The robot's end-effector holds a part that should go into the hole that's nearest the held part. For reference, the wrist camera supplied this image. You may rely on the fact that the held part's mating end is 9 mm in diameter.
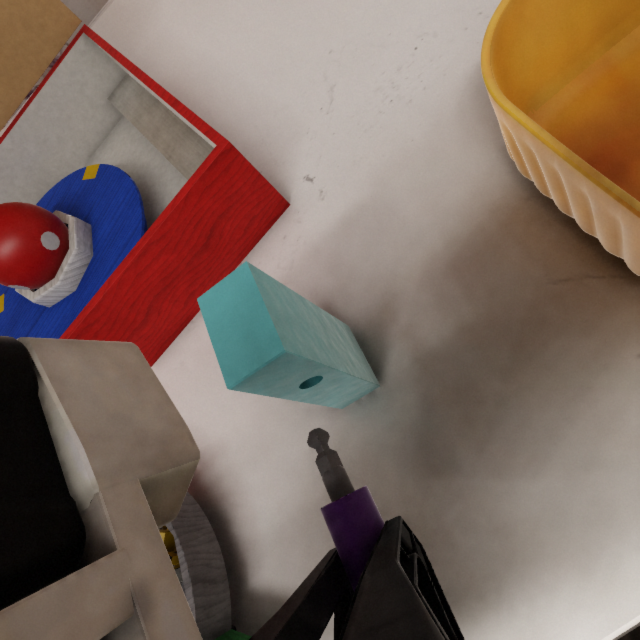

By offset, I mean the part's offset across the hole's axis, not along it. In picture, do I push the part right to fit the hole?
Yes
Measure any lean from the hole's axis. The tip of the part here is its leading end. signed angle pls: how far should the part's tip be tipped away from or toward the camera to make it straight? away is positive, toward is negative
+3°
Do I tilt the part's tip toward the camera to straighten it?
No.
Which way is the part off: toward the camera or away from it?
Toward the camera, 8.4 mm.
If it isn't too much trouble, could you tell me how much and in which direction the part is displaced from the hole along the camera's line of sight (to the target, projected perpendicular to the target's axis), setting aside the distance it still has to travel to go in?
8.4 mm toward the camera
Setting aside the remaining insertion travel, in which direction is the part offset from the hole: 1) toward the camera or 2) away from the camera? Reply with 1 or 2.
1
